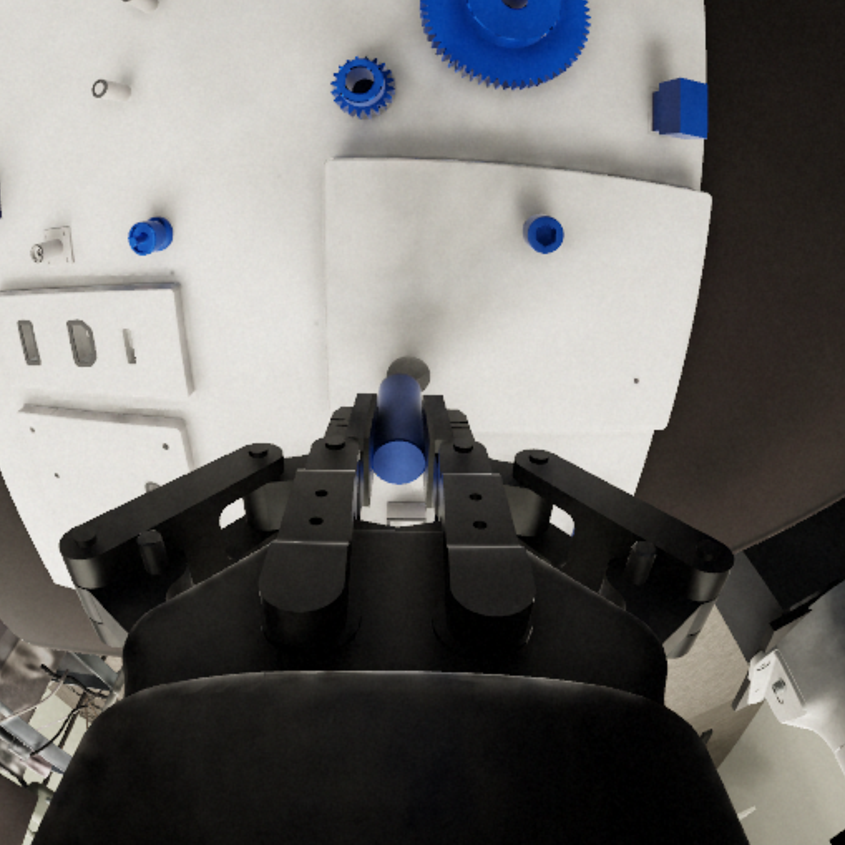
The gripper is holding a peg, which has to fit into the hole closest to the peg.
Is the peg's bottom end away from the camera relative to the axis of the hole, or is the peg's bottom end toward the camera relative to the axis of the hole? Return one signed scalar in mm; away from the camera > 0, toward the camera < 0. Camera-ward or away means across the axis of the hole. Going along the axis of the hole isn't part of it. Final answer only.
4.5

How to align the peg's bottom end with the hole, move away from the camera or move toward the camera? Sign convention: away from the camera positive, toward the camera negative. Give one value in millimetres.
-4.5

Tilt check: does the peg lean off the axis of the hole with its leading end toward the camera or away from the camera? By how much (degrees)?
Away, 1.1 degrees

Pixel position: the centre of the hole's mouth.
[408, 376]

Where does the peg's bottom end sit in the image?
[399, 391]

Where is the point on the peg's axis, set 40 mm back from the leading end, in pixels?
[398, 447]

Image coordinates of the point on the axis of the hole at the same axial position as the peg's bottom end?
[408, 381]

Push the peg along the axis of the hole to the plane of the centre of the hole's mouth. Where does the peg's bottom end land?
[399, 387]
